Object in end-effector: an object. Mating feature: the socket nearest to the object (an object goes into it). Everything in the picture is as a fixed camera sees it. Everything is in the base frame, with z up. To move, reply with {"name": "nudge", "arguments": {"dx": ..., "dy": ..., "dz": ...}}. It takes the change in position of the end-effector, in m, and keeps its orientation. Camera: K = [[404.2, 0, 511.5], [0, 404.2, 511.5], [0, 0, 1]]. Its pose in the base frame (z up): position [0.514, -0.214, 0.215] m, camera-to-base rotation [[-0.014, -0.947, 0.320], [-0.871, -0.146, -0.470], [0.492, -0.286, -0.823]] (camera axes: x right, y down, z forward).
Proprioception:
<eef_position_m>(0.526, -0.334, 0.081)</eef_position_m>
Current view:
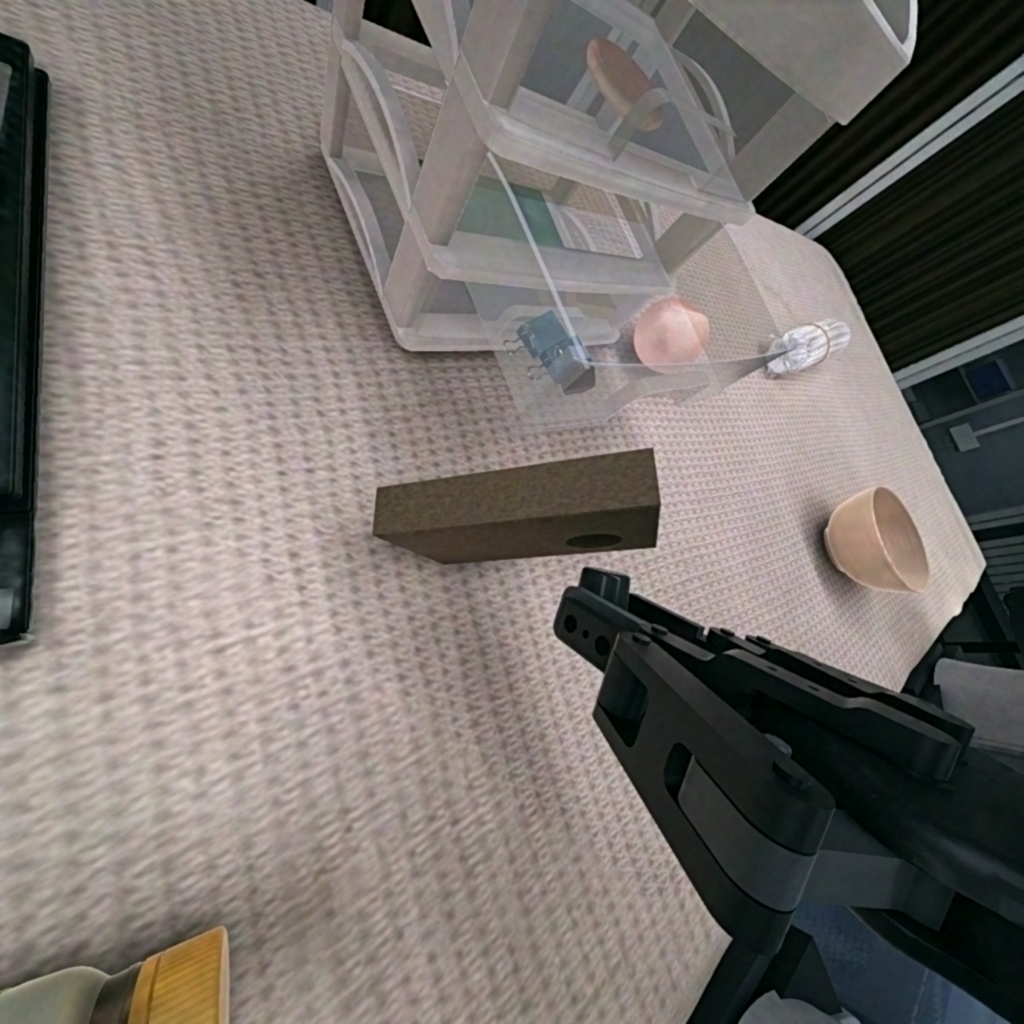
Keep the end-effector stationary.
{"name": "nudge", "arguments": {"dx": 0.000, "dy": 0.000, "dz": 0.000}}
